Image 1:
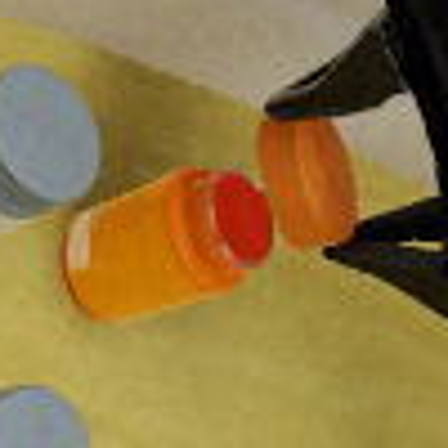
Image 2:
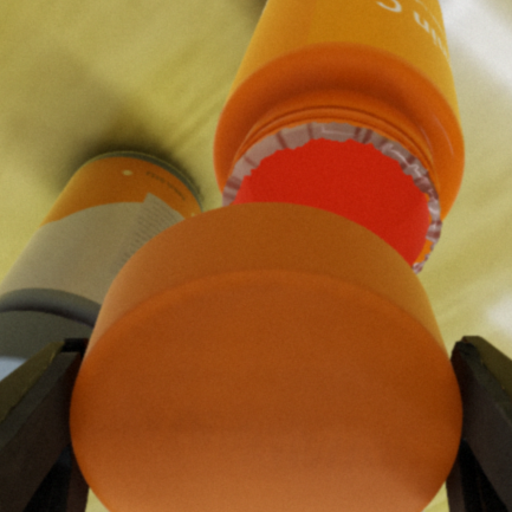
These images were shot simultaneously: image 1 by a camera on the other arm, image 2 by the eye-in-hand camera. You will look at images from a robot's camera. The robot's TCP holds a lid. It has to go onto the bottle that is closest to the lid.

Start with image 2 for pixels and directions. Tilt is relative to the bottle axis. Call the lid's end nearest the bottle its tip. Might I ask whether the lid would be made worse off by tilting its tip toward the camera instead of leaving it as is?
No

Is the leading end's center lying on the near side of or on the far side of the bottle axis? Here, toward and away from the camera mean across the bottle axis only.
far side

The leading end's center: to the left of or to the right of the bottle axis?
left

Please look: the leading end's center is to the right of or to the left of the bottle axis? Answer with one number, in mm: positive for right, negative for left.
-6.9
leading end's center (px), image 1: (289, 181)
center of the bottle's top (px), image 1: (243, 217)
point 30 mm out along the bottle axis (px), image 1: (296, 198)
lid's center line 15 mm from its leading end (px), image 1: (322, 173)
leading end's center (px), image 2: (267, 353)
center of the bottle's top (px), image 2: (329, 223)
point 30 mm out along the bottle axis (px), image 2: (315, 340)
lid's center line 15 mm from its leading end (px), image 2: (267, 424)
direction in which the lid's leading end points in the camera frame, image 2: [-0.02, -0.44, 0.90]
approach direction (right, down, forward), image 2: [0.13, -0.58, 0.80]
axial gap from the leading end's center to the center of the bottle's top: 32.0 mm
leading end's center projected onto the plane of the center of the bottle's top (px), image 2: (291, 227)
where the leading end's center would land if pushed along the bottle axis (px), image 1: (232, 203)

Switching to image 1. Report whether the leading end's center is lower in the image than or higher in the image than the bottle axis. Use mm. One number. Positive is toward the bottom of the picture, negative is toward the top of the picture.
-6.4
